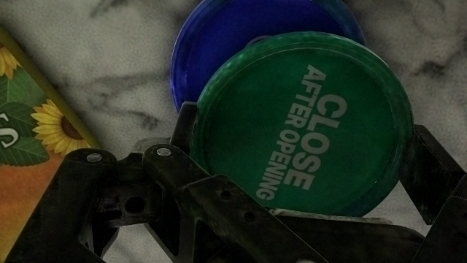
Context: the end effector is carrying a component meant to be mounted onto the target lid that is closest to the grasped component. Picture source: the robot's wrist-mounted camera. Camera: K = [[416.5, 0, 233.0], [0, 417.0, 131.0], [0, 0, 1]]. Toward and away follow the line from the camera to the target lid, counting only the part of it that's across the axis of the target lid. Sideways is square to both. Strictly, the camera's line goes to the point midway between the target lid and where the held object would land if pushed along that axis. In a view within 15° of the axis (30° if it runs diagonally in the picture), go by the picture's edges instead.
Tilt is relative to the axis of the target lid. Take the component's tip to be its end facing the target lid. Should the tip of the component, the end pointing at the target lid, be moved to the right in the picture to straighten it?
No
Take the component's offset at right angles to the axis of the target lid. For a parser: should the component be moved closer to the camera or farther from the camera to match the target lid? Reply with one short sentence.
It should be moved closer to the camera.
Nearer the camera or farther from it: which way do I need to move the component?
Nearer the camera.
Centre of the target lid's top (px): (271, 81)
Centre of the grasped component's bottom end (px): (299, 139)
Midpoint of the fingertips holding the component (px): (296, 121)
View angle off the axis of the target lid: 19°
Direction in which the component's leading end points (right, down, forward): [0.01, -0.44, 0.90]
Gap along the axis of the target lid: 21.2 mm
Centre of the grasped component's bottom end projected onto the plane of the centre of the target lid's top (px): (288, 120)
